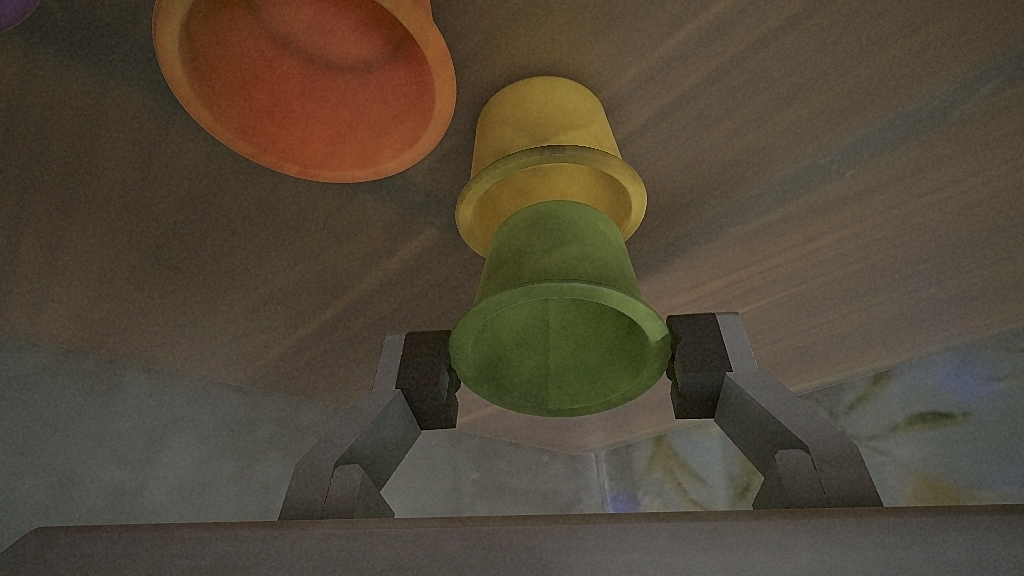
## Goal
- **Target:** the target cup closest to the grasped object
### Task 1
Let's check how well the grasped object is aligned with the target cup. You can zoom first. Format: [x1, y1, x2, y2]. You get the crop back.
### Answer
[370, 10, 810, 450]
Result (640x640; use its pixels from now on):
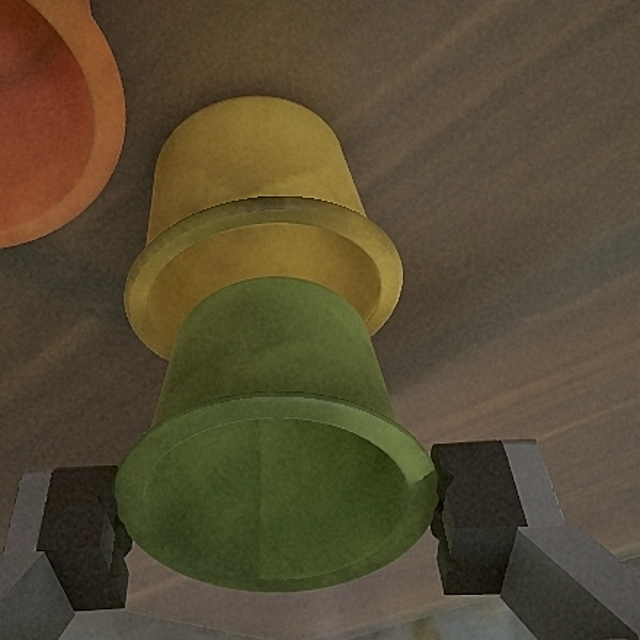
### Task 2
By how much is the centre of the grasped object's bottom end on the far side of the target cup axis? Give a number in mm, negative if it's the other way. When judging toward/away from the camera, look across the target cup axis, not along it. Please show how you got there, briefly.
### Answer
Leading end at (271, 351), target cup at (263, 306)
Gap along the axis ≈ 13.3 mm
Pushed straight in, it lands at (265, 295)
Its miss has a component of 11.0 px to the near side
Scale that way ≈ 3.09 px/mm
Offset = 11.0 / 3.09 = 3.6 mm
Final answer: -3.6
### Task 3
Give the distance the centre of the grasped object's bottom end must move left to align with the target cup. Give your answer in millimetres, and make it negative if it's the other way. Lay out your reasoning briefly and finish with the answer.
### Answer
Leading end at (271, 351), target cup at (263, 306)
Gap along the axis ≈ 13.3 mm
Pushed straight in, it lands at (265, 295)
Its miss has a component of 2.8 px right
Scale that way ≈ 5.03 px/mm
Offset = 2.8 / 5.03 = 0.6 mm
Final answer: +0.6
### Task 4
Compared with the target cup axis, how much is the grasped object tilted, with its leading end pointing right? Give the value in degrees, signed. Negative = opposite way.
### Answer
+4
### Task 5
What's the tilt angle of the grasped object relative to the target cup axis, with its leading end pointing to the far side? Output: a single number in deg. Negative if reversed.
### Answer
+14
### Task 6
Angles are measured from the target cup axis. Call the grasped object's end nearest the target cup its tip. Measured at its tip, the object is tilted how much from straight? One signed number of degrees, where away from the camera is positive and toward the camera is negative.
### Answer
+14°
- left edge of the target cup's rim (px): (148, 321)
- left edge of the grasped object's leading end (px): (176, 358)
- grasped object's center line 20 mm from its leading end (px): (273, 429)
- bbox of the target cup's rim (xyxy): [147, 225, 380, 370]
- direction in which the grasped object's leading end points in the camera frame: [0.04, -0.71, 0.70]
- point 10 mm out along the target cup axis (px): (268, 347)
